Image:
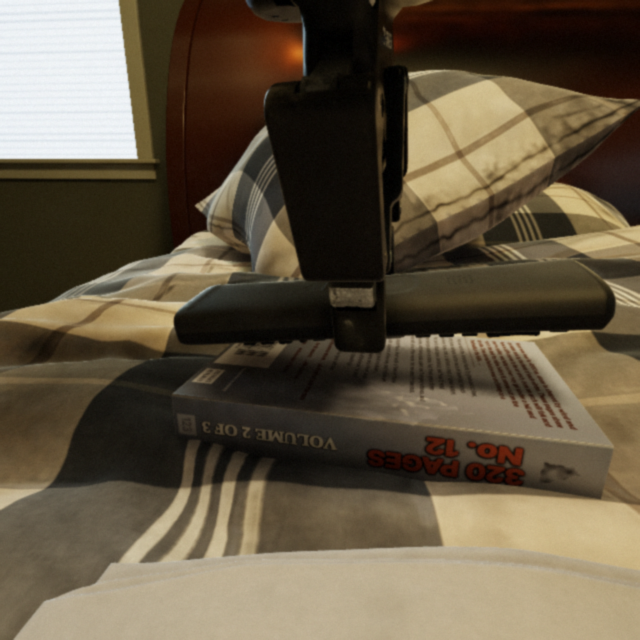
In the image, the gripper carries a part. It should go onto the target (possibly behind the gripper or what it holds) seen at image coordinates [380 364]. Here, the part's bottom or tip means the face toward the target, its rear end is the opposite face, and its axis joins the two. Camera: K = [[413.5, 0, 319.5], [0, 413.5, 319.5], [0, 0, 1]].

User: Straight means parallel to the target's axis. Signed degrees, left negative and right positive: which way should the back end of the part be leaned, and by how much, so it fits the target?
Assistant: +7.7°
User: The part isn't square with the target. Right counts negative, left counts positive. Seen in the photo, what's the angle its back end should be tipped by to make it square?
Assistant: -7.7°
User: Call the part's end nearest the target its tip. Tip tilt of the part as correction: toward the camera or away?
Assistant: As correction, the tip should be tilted 5.4° toward the camera.
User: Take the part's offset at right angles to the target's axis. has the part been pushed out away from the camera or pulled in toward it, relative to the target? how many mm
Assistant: pulled in toward the camera, 2.2 mm
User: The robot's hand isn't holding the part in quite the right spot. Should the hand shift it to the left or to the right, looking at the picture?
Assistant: It should shift it to the left.
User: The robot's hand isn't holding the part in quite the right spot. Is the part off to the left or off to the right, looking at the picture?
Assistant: It's off to the right.
